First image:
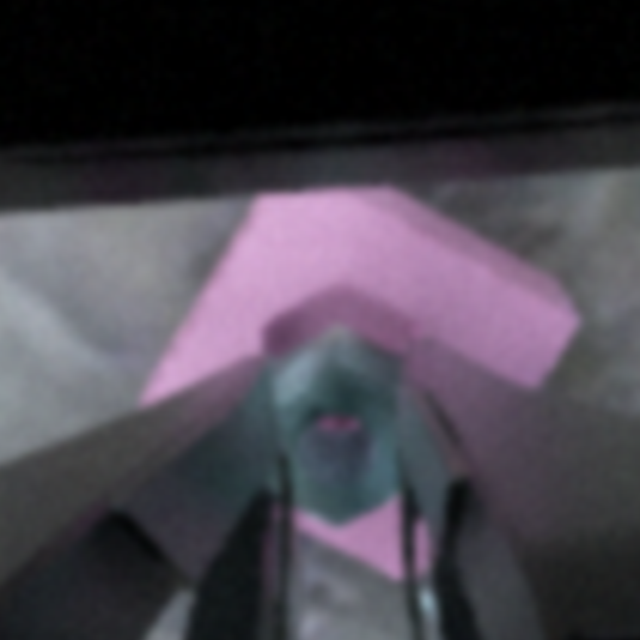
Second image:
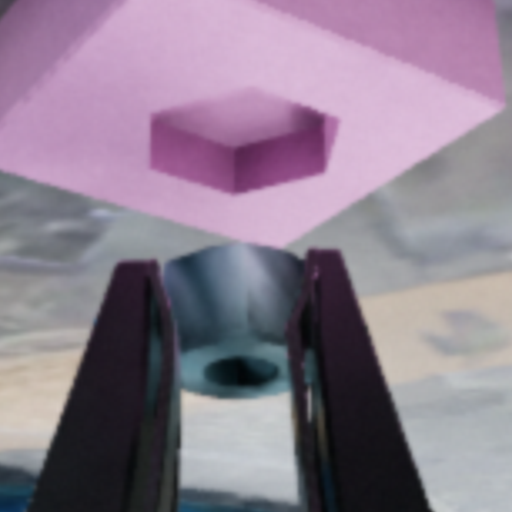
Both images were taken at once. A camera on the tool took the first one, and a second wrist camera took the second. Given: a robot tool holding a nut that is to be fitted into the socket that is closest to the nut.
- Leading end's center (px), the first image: (339, 397)
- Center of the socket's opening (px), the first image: (340, 368)
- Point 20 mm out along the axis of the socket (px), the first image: (338, 449)
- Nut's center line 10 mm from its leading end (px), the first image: (337, 446)
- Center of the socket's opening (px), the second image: (242, 144)
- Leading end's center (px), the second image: (239, 276)
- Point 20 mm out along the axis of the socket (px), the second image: (242, 311)
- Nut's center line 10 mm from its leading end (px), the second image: (240, 363)
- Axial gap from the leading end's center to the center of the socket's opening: 14.6 mm
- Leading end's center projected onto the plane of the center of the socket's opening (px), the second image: (239, 159)
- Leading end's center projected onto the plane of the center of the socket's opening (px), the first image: (340, 344)

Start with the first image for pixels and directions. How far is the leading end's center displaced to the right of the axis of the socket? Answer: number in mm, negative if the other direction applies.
0.0

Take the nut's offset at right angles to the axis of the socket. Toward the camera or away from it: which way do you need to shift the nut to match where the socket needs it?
Away

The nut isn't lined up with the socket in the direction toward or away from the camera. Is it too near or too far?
Too near

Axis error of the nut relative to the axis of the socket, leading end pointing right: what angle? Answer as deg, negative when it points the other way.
1
